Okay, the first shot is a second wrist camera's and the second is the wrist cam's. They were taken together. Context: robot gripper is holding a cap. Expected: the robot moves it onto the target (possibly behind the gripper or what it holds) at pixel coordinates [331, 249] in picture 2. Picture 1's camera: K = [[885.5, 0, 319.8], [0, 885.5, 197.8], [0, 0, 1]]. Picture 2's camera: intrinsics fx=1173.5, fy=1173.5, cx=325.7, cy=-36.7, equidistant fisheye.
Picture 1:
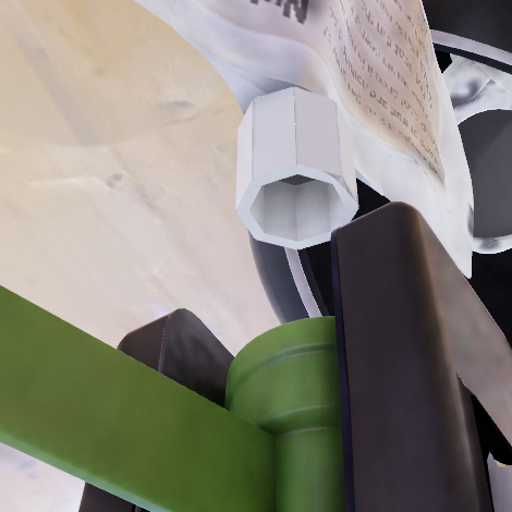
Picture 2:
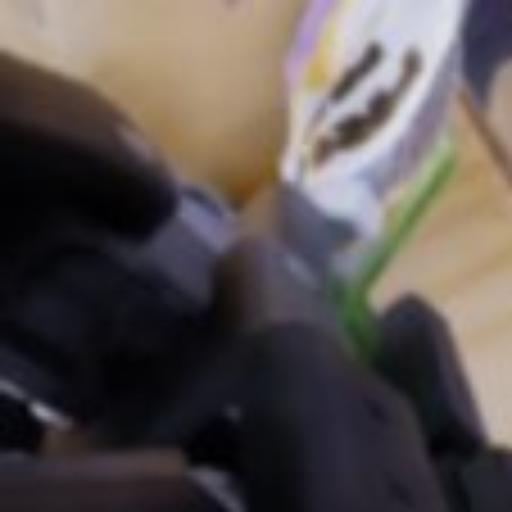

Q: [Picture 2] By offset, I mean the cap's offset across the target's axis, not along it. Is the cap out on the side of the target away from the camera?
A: Yes
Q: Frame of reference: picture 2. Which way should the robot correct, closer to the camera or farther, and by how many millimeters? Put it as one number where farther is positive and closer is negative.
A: -3 mm
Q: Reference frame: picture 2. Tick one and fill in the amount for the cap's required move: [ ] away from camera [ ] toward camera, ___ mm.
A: Toward camera, 3 mm
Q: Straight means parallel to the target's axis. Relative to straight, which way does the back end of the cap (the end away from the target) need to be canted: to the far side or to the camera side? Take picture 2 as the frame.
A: Far side
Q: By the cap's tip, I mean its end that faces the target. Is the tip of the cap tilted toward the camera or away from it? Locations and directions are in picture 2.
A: away
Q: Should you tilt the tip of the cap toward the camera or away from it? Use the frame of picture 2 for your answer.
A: toward
